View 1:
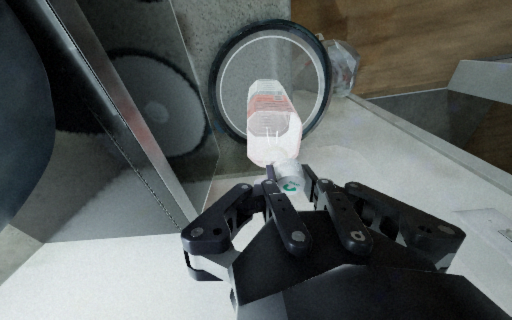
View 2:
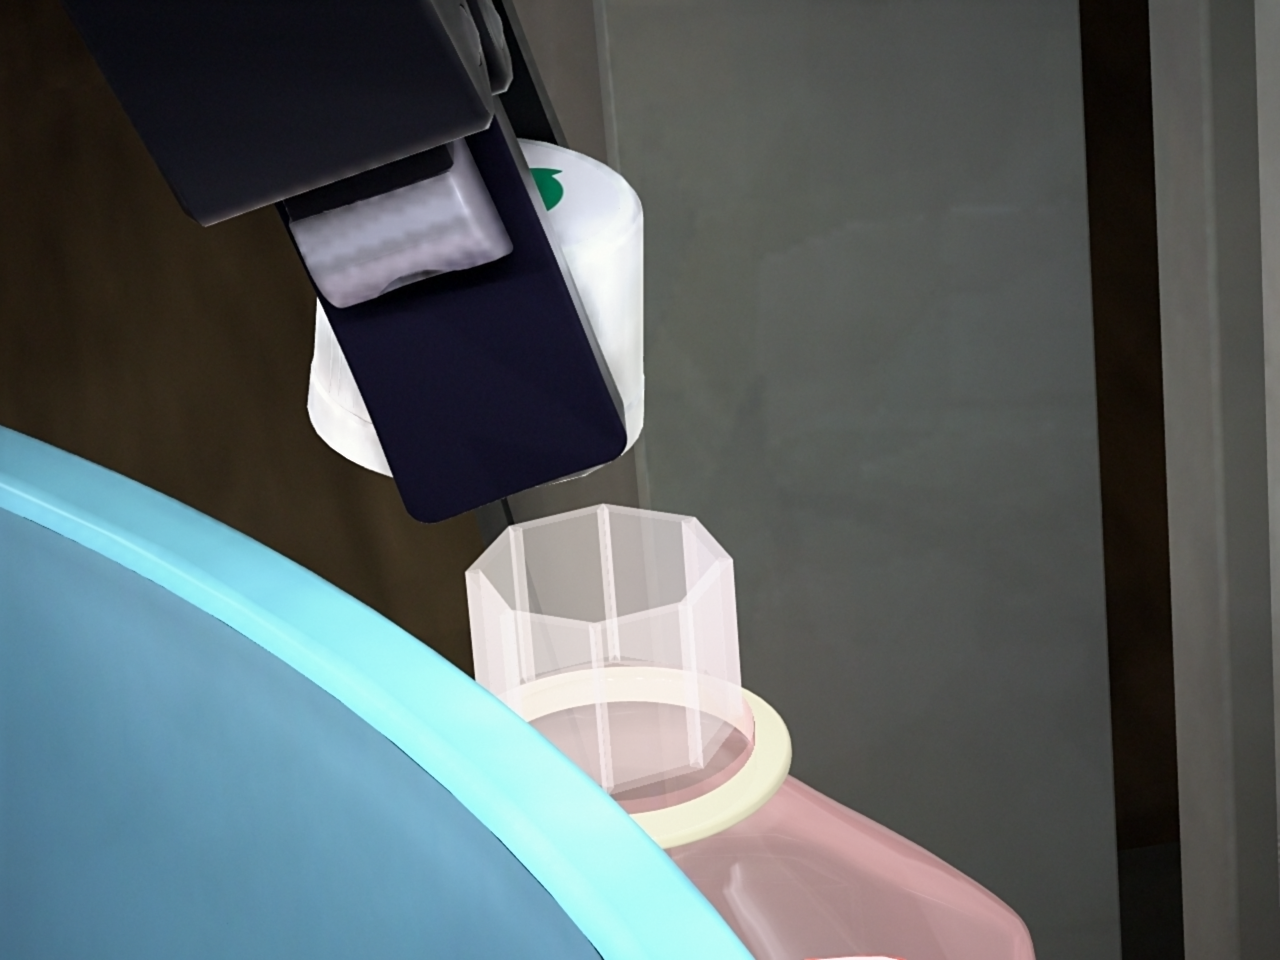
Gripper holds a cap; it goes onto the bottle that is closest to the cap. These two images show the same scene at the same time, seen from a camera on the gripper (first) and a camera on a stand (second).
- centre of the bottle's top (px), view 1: (277, 168)
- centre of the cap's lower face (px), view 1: (285, 168)
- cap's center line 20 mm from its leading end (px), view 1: (288, 183)
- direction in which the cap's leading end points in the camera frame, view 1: [0.00, -0.67, 0.74]
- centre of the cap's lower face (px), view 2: (475, 419)
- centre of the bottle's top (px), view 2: (598, 564)
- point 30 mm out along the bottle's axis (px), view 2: (574, 279)
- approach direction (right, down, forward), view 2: [0.07, 0.89, 0.46]
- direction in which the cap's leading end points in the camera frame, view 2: [-0.04, 0.89, 0.45]
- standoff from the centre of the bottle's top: 13.1 mm
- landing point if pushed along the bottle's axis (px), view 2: (487, 540)
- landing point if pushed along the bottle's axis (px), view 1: (284, 161)
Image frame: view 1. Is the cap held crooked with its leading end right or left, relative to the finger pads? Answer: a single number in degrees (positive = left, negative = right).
0
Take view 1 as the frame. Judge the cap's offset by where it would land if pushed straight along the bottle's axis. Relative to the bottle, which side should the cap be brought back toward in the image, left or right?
Left
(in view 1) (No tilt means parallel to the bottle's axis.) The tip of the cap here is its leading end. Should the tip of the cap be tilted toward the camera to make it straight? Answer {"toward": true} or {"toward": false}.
{"toward": false}
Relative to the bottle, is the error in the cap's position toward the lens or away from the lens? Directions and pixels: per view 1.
Toward the lens
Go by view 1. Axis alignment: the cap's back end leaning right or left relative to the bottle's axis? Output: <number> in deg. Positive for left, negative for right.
1
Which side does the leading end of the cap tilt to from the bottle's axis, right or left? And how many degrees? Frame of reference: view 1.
right, 1°
